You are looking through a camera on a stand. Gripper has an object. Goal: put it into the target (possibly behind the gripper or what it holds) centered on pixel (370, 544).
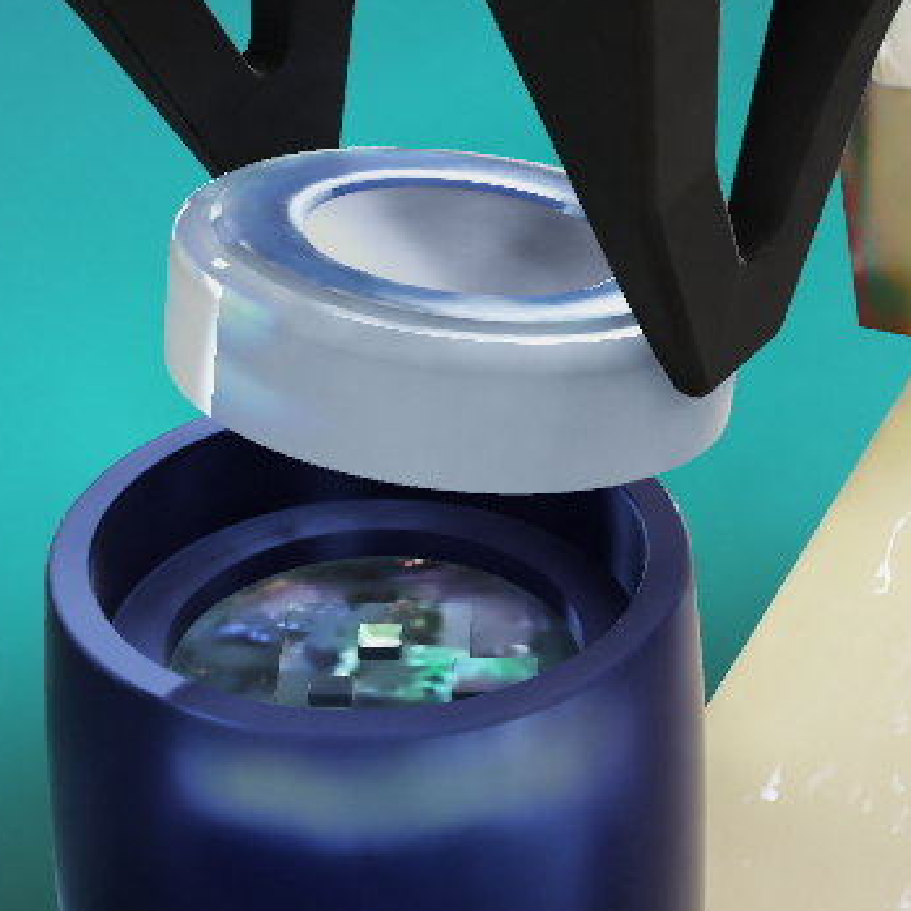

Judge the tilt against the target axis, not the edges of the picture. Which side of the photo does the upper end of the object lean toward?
The right.
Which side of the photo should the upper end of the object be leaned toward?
The left.
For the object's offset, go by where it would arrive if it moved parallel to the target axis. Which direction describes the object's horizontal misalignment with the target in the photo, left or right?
Right
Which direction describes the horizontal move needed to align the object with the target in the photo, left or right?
Left
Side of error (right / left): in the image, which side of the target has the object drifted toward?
Right
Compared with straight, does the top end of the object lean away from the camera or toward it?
away
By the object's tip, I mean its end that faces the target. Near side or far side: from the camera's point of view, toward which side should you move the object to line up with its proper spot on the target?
Far side
